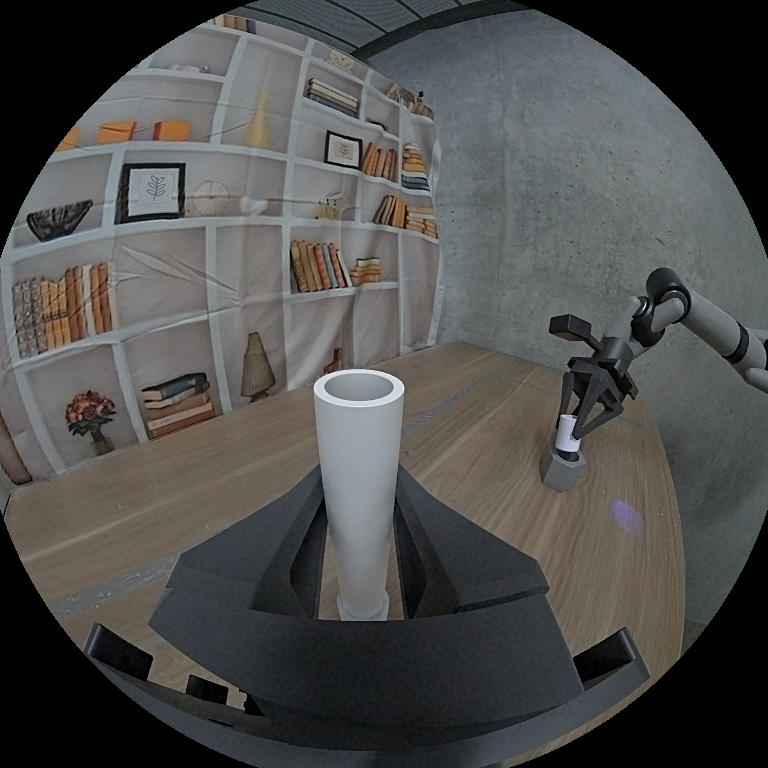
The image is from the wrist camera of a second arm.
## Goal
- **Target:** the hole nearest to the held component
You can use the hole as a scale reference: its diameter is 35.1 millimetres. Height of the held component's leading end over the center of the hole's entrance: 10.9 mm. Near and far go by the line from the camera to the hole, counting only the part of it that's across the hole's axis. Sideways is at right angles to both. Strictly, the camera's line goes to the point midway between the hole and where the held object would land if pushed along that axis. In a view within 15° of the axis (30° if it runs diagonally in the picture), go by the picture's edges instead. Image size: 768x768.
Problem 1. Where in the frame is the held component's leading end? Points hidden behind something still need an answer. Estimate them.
(566, 448)
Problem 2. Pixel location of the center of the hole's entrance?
(567, 454)
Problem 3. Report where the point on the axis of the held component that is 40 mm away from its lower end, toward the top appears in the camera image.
(572, 418)
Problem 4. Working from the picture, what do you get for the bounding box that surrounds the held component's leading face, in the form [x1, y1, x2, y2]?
[555, 444, 578, 452]
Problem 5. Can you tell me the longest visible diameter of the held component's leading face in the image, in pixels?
23 px
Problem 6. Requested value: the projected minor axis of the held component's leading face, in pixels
6 px
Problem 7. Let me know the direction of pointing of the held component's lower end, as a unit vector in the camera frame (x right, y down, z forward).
[-0.07, 0.99, 0.10]
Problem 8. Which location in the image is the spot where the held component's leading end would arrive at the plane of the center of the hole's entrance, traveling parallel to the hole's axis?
(563, 455)
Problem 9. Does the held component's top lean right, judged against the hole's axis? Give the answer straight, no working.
no
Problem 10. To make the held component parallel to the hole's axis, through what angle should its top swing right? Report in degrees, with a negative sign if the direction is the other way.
11.3
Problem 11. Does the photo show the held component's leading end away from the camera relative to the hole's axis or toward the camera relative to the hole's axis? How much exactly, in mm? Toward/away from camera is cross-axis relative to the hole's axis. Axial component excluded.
Hard to tell from this view: somewhere between 12.0 mm toward and 0.0 mm. A closer look or another angle would help.
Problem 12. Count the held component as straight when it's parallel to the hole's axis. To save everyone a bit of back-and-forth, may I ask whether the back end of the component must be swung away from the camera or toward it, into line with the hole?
Toward
